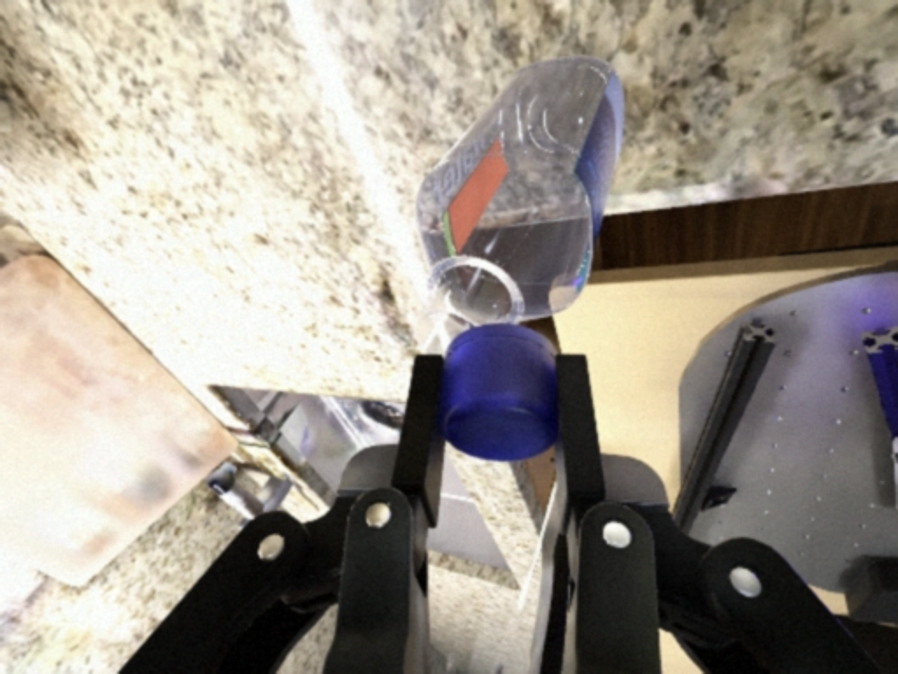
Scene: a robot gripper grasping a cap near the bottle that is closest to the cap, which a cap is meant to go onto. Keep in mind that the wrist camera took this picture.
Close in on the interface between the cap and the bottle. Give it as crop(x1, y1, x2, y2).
crop(380, 200, 690, 510)
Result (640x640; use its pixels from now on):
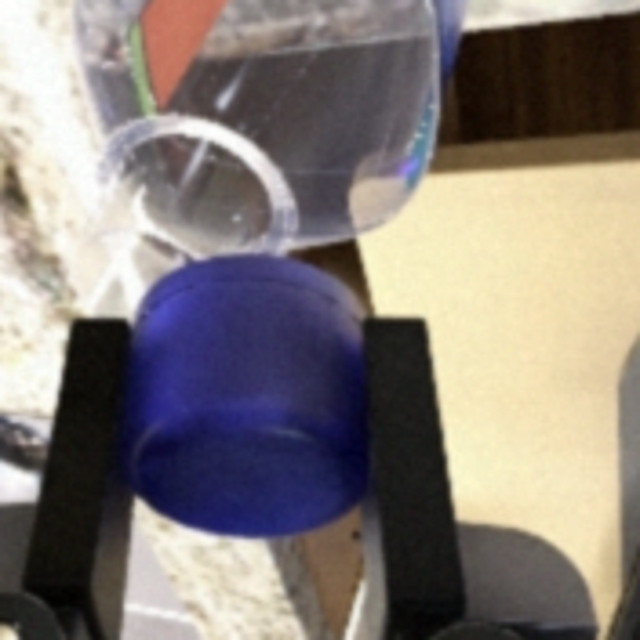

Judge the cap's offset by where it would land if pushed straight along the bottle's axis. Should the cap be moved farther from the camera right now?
Yes

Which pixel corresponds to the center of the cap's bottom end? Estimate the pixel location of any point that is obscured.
(249, 331)

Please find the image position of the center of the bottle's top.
(148, 289)

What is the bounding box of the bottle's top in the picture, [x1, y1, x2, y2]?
[66, 221, 233, 351]

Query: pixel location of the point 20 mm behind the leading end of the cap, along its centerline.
(246, 464)

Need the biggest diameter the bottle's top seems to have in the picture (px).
178 px

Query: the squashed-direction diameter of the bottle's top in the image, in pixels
113 px

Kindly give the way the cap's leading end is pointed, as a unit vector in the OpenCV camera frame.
[0.09, -0.75, 0.66]

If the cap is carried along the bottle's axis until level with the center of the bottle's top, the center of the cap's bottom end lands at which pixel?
(258, 306)

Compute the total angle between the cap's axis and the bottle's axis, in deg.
15°
